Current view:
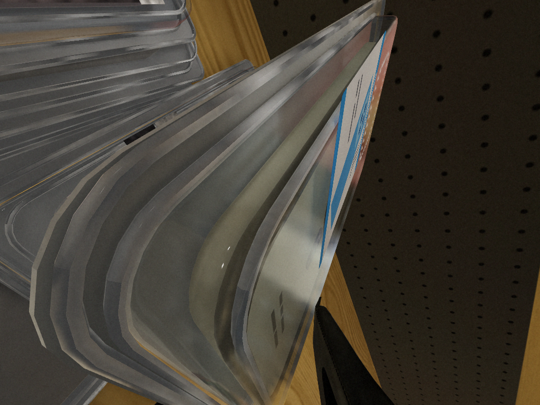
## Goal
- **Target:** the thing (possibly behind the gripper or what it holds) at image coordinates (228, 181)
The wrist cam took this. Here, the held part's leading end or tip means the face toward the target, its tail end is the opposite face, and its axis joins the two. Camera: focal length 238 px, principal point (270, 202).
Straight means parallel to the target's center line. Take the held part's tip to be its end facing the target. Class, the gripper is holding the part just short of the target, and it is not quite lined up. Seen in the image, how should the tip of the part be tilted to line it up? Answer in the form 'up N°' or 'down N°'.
down 20°
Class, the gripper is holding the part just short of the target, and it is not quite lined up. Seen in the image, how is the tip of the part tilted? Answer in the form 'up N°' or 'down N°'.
up 20°
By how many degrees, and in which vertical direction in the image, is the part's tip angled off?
20° up
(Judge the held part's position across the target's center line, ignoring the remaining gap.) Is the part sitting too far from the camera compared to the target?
Yes
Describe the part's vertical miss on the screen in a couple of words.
Too far up
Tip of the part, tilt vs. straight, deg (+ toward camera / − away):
10°
